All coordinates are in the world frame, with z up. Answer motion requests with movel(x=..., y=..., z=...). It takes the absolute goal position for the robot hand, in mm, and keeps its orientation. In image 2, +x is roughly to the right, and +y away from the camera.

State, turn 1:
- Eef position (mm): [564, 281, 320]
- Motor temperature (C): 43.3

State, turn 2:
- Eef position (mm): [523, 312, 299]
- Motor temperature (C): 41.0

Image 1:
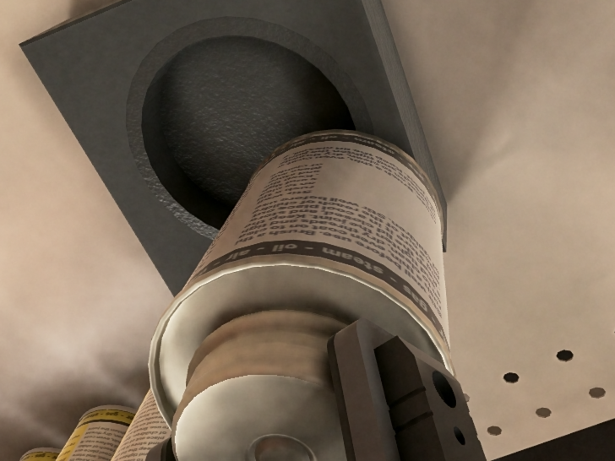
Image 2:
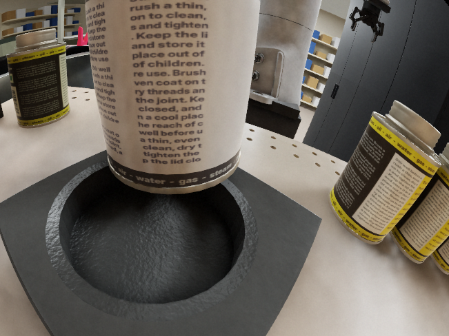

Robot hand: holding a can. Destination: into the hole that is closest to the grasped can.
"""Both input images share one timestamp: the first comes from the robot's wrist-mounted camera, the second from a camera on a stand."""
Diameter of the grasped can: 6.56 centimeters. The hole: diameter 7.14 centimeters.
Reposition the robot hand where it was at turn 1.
movel(x=564, y=281, z=320)
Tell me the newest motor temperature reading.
41.0 C
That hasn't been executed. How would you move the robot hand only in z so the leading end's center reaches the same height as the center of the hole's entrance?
movel(x=523, y=312, z=294)
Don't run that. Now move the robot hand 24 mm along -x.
movel(x=499, y=312, z=299)
